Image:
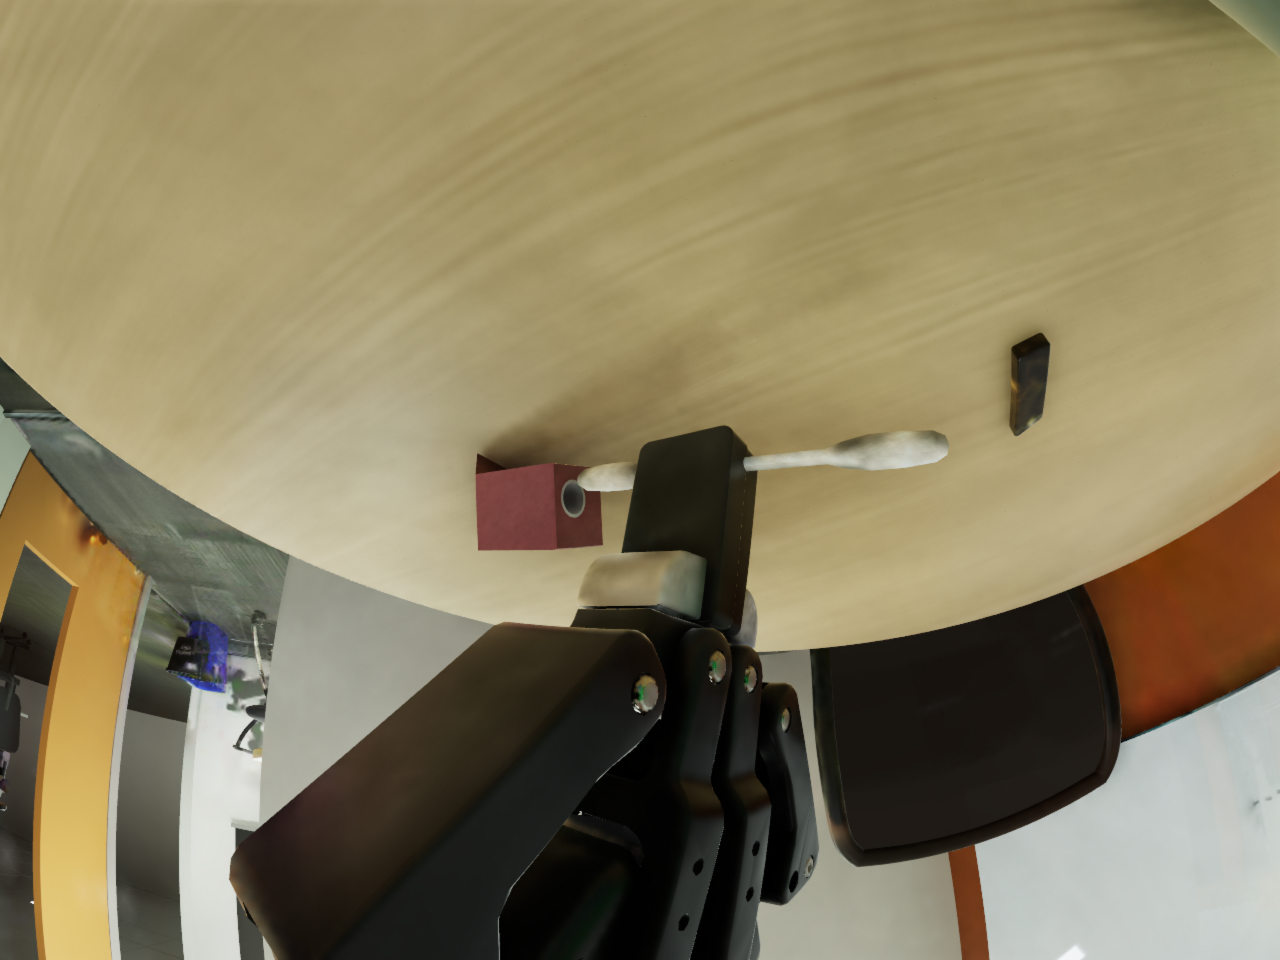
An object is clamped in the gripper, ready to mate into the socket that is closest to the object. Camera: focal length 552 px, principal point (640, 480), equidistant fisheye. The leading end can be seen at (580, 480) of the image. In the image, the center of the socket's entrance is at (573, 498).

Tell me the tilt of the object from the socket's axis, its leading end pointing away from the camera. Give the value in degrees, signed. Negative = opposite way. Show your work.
Leading end at (580, 480)
50 mm back along its center line: (777, 461)
If it were straight, that would be at (786, 456)
The difference has a component of 8.0 px toward the camera
At about 1.59 px/mm, that's 8.0 / 1.59 = 5.0 mm
Its tail end leans asin(5.0 / 50) = 6° that way, so its leading end points away from the camera
Answer: 6
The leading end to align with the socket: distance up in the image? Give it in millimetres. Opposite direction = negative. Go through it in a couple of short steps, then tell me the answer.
Leading end at (580, 480), socket at (573, 498)
Gap along the axis ≈ 4.8 mm
Pushed straight in, it lands at (565, 482)
Its miss has a component of 17.2 px up in the image
Scale that way ≈ 4.11 px/mm
Offset = 17.2 / 4.11 = 4.2 mm
Answer: -4.2
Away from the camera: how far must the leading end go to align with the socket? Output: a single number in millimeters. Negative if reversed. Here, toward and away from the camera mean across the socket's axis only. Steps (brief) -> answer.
Leading end at (580, 480), socket at (573, 498)
Gap along the axis ≈ 4.8 mm
Pushed straight in, it lands at (565, 482)
Its miss has a component of 6.6 px toward the camera
Scale that way ≈ 2.62 px/mm
Offset = 6.6 / 2.62 = 2.5 mm
Answer: 2.5
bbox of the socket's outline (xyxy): [563, 482, 583, 514]
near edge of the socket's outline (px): (563, 499)
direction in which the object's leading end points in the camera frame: [-0.78, 0.07, 0.62]
